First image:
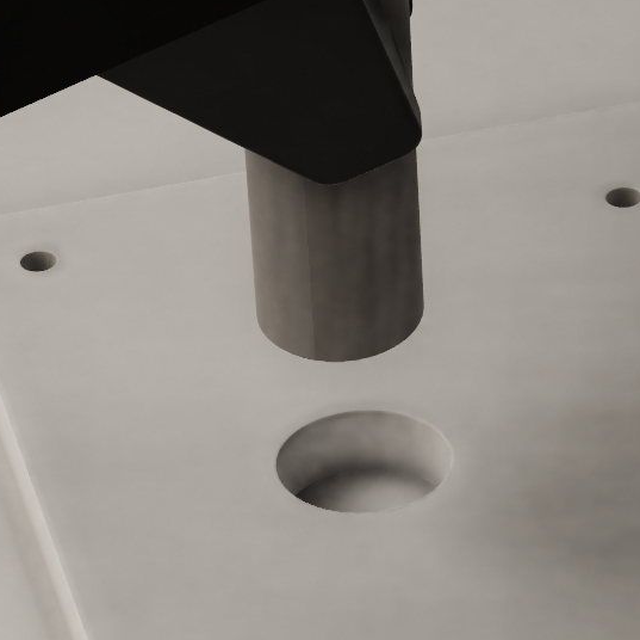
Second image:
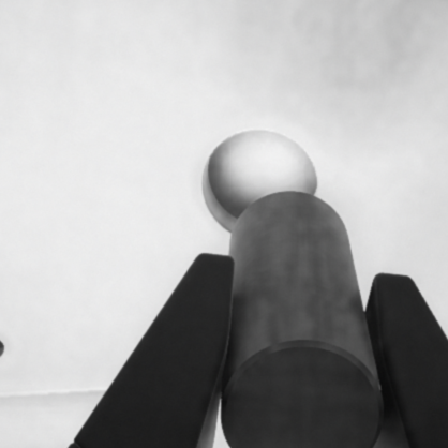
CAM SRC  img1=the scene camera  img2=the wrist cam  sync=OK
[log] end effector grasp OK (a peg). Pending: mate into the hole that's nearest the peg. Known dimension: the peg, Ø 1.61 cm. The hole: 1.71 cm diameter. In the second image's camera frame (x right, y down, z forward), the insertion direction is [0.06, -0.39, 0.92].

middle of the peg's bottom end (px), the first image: (340, 312)
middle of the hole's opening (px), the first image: (363, 459)
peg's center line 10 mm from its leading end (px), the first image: (335, 230)
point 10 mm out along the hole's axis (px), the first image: (358, 376)
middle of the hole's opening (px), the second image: (259, 186)
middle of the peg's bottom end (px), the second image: (289, 247)
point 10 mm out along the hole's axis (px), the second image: (254, 206)
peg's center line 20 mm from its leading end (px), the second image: (293, 304)
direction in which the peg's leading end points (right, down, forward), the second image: [-0.02, -0.40, 0.92]
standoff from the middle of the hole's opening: 21.5 mm
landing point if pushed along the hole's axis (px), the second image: (296, 200)
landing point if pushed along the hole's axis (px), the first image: (351, 494)
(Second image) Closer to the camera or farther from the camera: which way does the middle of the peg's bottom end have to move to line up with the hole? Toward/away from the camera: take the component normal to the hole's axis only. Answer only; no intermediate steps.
closer
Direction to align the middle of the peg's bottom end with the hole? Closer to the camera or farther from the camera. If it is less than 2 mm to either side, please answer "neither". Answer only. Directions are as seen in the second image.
neither
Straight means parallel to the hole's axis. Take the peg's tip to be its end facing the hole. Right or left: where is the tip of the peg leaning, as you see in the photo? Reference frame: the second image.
left
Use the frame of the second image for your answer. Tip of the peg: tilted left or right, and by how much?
Left by 5°
